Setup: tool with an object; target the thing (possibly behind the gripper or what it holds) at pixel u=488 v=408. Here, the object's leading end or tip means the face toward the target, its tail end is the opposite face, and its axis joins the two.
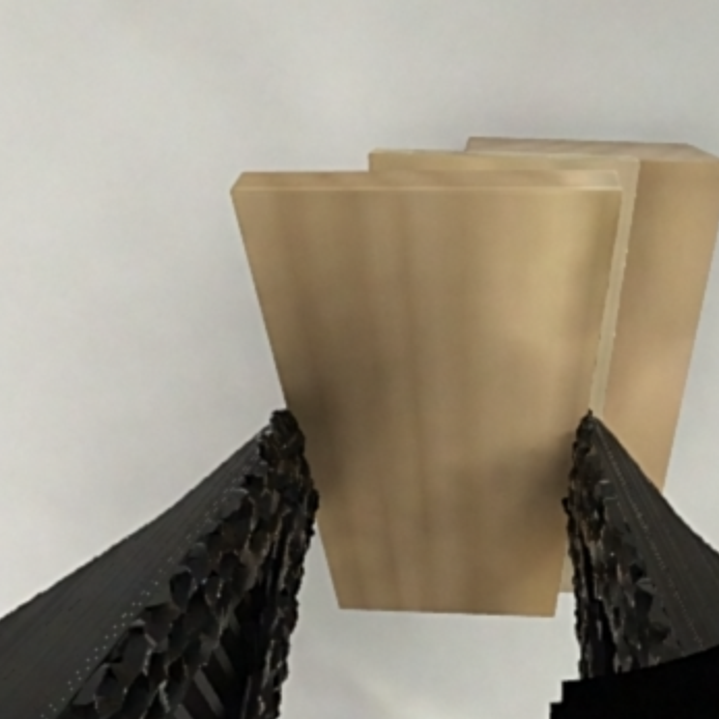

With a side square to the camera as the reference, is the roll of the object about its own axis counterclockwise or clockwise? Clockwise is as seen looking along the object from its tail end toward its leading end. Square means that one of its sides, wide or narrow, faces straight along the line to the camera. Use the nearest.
Counterclockwise
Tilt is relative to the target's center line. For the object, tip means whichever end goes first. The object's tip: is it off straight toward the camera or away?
Toward, by 15°.
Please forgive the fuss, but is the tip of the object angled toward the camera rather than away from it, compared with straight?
Yes
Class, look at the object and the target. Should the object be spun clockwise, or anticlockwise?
clockwise
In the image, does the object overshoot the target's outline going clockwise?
No.
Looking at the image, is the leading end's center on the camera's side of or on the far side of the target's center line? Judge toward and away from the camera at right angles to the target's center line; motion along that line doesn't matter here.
Camera's side
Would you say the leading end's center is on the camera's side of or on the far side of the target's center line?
Camera's side
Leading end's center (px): (439, 439)
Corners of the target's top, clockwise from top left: (365, 151), (643, 159), (577, 595), (378, 584)
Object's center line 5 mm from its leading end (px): (437, 460)
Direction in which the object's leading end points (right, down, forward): [0.06, -0.66, 0.75]
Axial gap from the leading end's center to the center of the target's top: 20.0 mm
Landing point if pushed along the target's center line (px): (445, 387)
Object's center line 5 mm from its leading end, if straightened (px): (437, 455)
